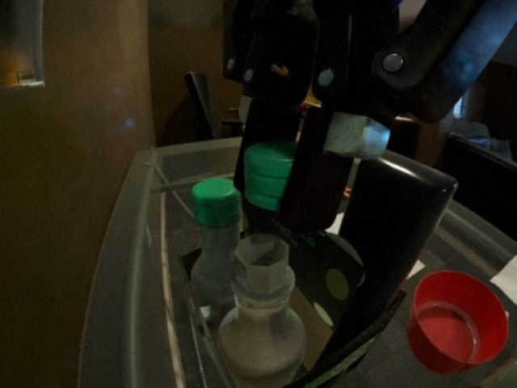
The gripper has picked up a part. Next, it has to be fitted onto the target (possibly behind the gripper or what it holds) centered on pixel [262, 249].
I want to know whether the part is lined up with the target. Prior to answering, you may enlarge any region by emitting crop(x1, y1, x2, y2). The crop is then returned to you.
crop(160, 110, 350, 300)
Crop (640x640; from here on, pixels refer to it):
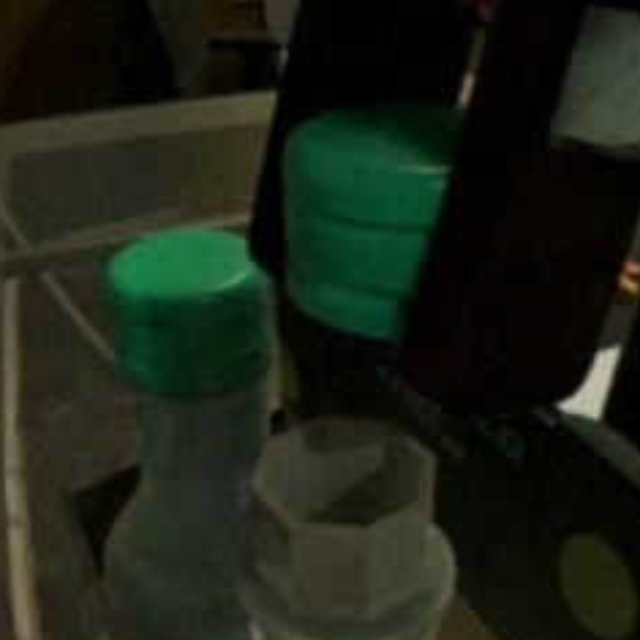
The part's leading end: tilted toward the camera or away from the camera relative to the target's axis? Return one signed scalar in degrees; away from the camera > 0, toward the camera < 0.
0
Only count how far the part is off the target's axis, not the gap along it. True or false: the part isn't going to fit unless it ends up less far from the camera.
True
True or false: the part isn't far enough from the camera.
False
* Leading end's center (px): (405, 280)
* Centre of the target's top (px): (344, 471)
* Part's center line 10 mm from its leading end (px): (407, 194)
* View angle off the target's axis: 49°
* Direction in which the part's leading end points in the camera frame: [0.02, 0.88, 0.47]
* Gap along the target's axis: 16.6 mm
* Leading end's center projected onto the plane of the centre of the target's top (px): (400, 404)
